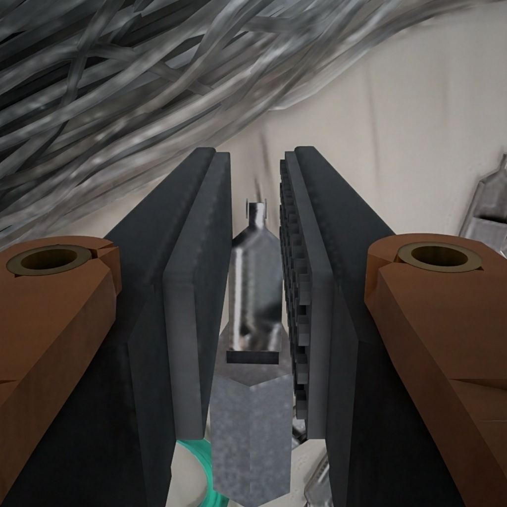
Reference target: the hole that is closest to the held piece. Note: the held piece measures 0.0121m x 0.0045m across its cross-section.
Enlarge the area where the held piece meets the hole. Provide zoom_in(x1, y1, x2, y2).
zoom_in(80, 160, 360, 440)
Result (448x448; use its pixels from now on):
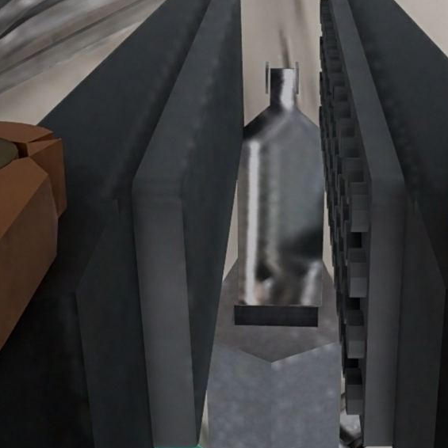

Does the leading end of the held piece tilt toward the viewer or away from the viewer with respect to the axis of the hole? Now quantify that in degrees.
4 degrees toward

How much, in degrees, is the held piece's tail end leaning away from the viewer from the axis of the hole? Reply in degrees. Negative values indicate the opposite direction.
4

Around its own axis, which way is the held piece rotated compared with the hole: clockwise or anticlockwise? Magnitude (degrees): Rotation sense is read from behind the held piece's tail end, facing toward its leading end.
3 degrees anticlockwise

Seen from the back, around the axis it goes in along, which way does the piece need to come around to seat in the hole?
Clockwise

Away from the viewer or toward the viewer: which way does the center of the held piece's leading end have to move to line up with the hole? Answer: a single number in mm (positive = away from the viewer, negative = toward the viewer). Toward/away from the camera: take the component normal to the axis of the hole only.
-0.5
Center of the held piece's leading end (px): (279, 298)
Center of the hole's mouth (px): (275, 315)
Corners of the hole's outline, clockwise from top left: (233, 305), (318, 307), (318, 327), (230, 325)
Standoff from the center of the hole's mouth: 2.8 mm
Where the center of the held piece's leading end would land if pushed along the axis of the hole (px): (279, 314)
